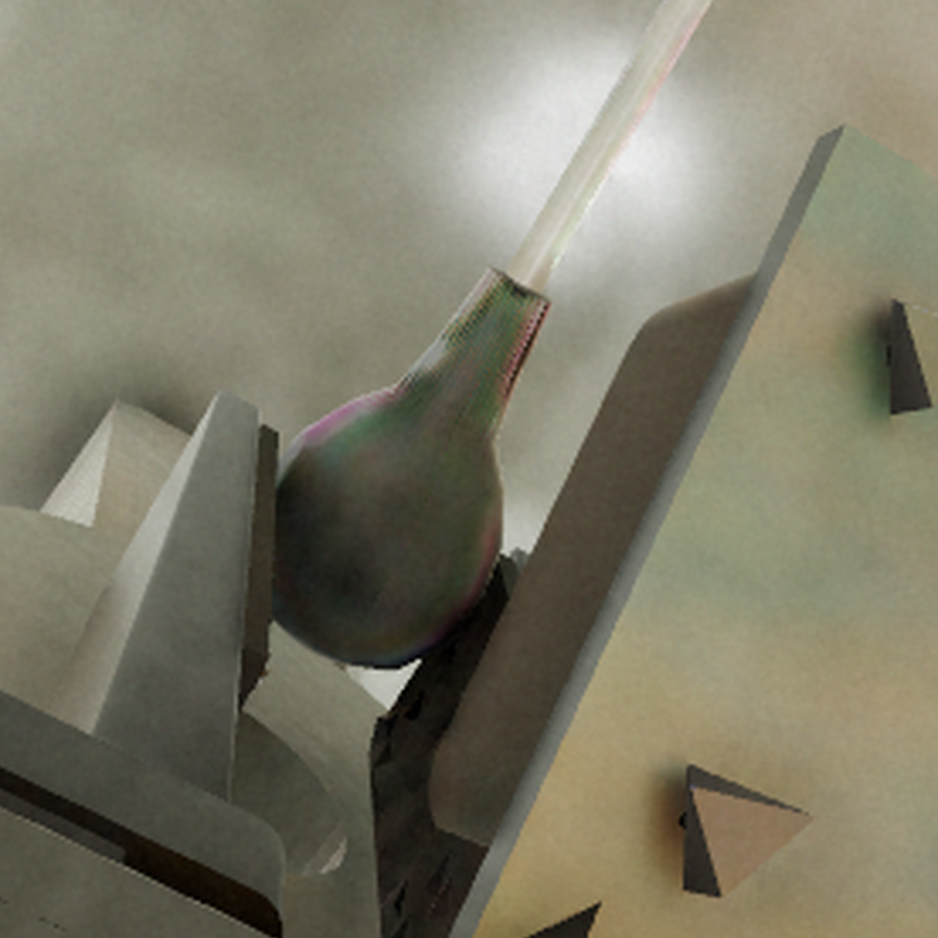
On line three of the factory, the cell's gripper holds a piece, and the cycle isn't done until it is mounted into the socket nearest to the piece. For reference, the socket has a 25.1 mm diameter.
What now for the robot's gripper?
Tilt the piece's rear end 6° right and 2° toward the camera, pivoting on its leading end. Shift the piece 1.7 mm toward the camera. Then slide it straight in.

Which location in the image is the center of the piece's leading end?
[313, 640]

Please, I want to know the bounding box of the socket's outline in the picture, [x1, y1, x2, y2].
[98, 672, 346, 874]

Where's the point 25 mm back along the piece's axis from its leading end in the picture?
[459, 391]

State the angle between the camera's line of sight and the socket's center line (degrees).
65

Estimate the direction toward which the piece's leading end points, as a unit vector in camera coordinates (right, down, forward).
[-0.50, 0.85, 0.15]

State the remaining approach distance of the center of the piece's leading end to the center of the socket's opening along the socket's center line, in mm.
13.5 mm

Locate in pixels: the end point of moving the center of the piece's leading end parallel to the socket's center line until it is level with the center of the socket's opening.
[225, 759]

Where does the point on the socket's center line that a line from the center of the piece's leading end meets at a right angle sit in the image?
[313, 649]

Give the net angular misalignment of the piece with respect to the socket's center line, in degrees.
6
